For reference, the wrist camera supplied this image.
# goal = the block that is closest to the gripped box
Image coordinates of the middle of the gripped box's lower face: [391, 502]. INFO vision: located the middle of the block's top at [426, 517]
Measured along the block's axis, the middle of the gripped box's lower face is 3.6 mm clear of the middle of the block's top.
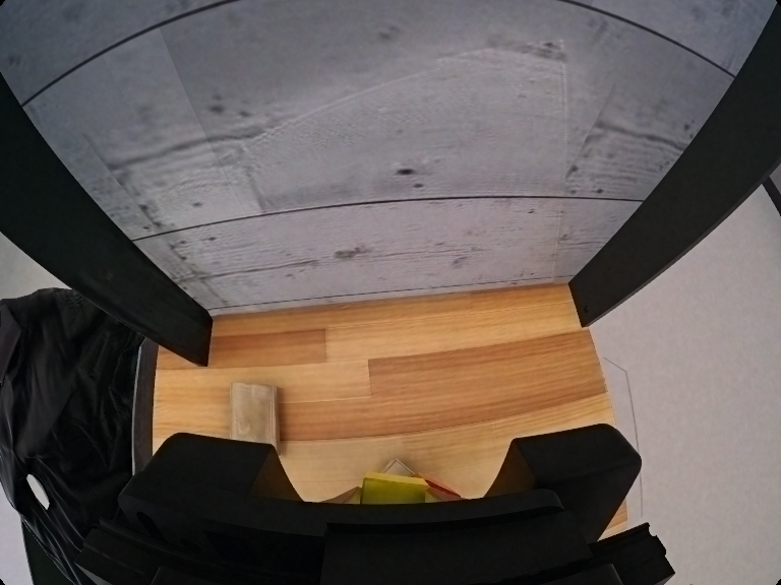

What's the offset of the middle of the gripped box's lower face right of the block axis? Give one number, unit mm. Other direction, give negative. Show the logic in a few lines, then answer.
Leading end at [391, 502], block at [426, 517]
Gap along the axis ≈ 3.6 mm
Pushed straight on, it lands at [391, 501]
Its miss has a component of 34.7 px left
Scale that way ≈ 1.95 px/mm
Offset = 34.7 / 1.95 = 17.8 mm
Final answer: -17.8
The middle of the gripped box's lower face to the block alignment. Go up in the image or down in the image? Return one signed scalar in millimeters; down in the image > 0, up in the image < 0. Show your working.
Leading end at [391, 502], block at [426, 517]
Gap along the axis ≈ 3.6 mm
Pushed straight on, it lands at [391, 501]
Its miss has a component of 17.6 px up in the image
Scale that way ≈ 1.77 px/mm
Offset = 17.6 / 1.77 = 9.9 mm
Final answer: 9.9
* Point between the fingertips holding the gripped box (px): [389, 493]
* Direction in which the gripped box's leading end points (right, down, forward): [0.00, 0.43, 0.90]
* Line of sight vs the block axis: 15°
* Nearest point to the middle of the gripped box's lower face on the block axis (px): [427, 519]
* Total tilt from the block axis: 1°
